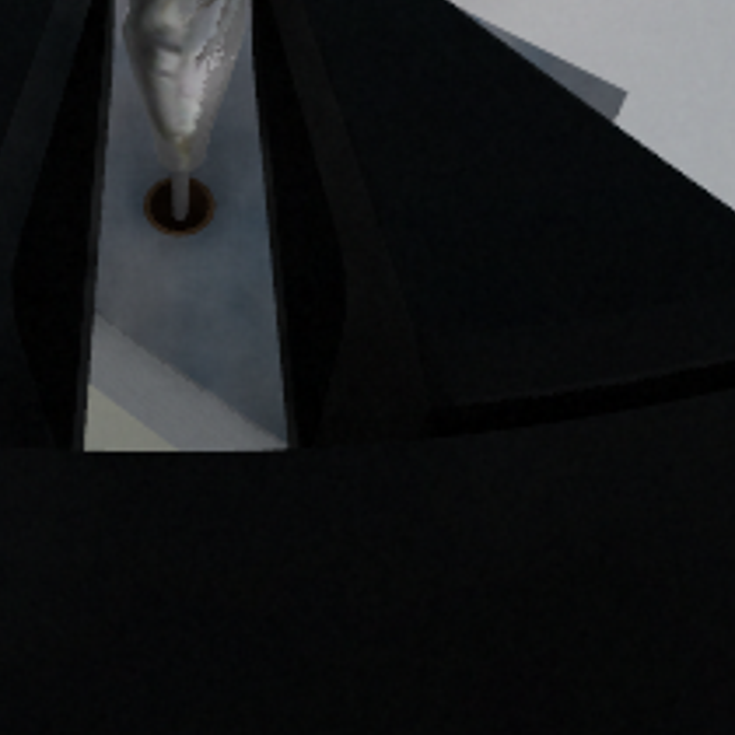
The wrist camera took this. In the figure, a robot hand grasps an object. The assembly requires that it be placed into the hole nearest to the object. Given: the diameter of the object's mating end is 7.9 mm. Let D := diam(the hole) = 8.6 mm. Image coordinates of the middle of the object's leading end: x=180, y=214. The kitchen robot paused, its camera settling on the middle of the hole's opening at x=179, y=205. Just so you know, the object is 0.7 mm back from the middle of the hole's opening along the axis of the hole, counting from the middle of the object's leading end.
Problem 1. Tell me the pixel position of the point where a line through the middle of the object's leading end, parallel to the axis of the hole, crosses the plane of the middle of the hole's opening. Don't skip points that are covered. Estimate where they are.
x=180, y=216

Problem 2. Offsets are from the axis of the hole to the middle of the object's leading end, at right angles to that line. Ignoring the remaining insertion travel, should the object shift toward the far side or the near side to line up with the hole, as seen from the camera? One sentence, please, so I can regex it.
It should shift toward the far side.

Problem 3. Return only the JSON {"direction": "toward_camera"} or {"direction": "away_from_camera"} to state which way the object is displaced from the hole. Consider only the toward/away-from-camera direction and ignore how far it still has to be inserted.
{"direction": "toward_camera"}

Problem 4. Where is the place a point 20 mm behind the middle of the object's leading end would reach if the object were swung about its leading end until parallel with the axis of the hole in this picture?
x=180, y=144
